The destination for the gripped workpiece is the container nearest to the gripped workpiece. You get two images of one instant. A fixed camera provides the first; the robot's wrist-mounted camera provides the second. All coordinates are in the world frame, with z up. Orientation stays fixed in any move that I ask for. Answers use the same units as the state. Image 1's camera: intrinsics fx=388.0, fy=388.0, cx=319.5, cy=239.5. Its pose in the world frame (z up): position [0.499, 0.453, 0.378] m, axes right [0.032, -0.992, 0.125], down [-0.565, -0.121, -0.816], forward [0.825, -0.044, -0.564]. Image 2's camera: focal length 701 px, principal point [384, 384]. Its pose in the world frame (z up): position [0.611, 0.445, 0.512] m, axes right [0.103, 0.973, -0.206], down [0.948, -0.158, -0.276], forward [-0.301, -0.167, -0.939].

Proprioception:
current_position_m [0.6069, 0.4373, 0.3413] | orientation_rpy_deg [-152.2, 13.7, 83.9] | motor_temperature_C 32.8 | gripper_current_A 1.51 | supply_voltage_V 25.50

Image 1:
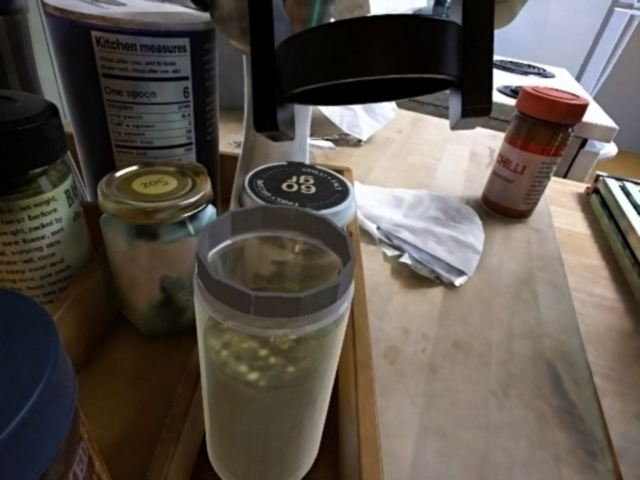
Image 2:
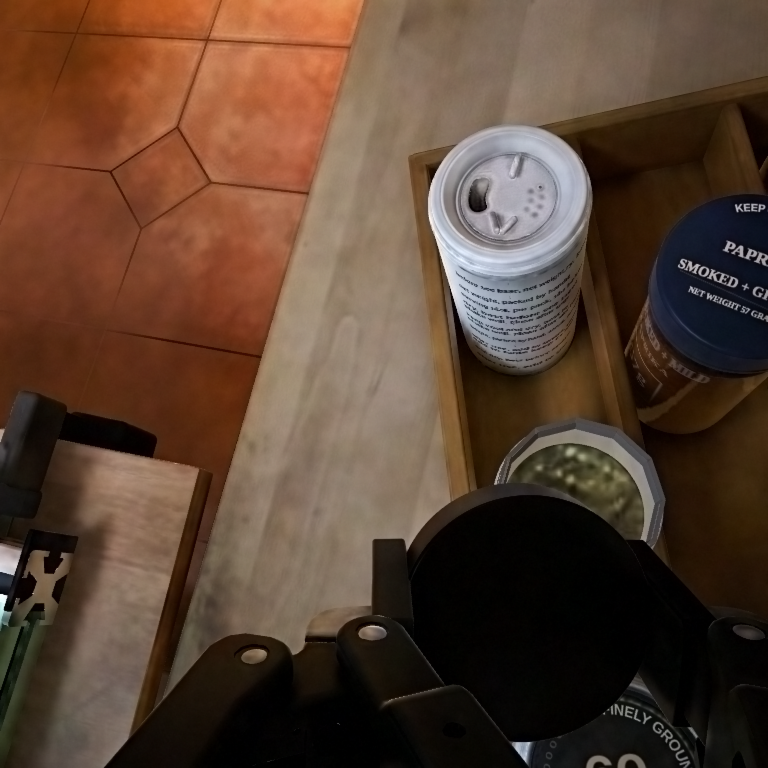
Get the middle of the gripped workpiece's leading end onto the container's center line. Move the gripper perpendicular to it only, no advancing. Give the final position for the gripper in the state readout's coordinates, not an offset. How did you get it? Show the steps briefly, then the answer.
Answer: Now at [0.6069, 0.4373, 0.3413]
Move by [-0.0238, 0.0201, 0.0000]
x: 0.6069 - 0.0238 = 0.5831
y: 0.4373 + 0.0201 = 0.4574
z: 0.3413 + 0.0000 = 0.3413
So: [0.5831, 0.4574, 0.3413]
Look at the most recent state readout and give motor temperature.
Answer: 32.8 C
